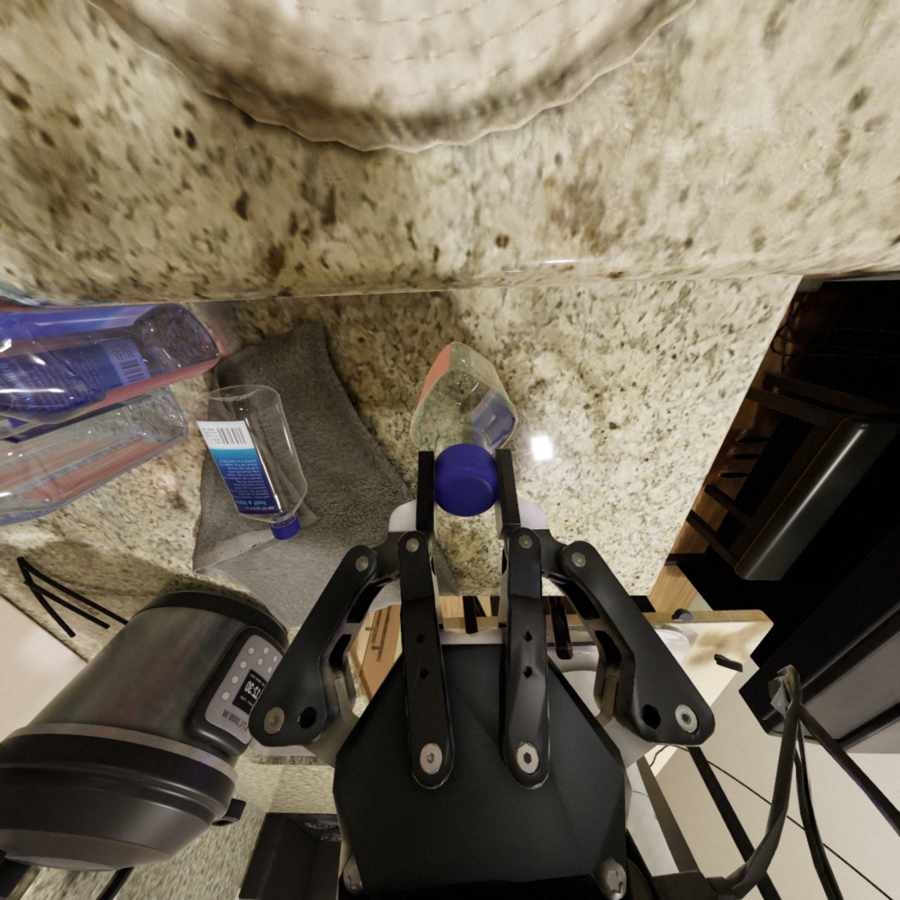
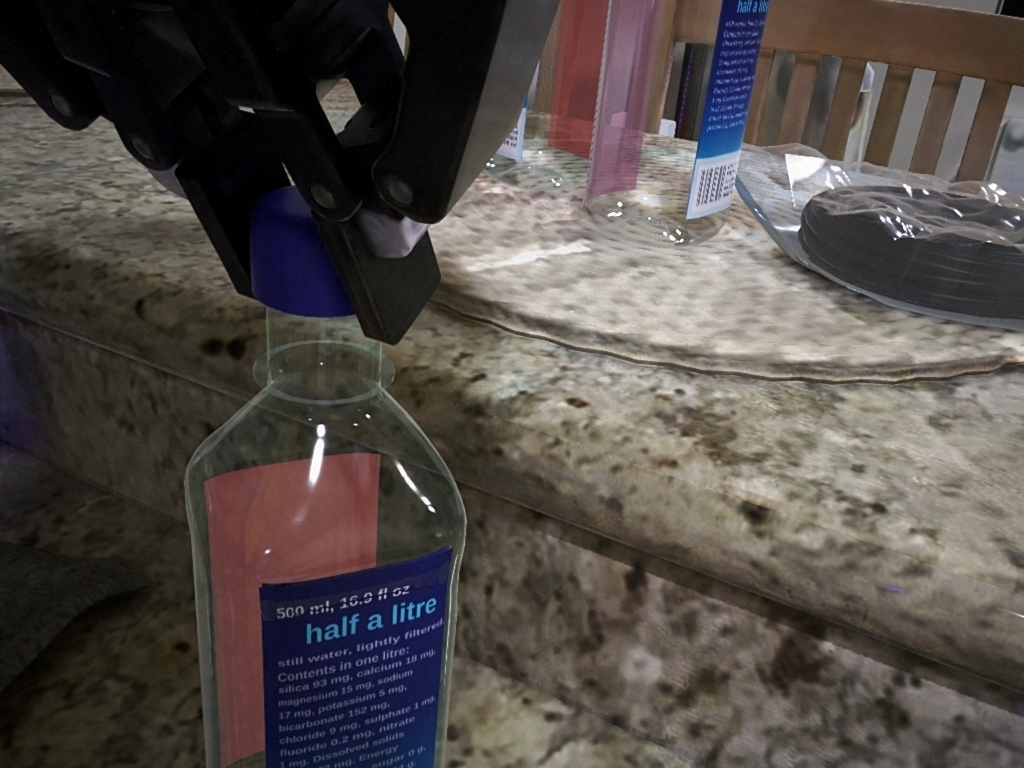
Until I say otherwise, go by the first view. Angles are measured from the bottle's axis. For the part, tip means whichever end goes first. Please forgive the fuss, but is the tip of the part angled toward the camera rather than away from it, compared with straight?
Yes
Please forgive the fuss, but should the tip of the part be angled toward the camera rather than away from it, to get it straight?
No
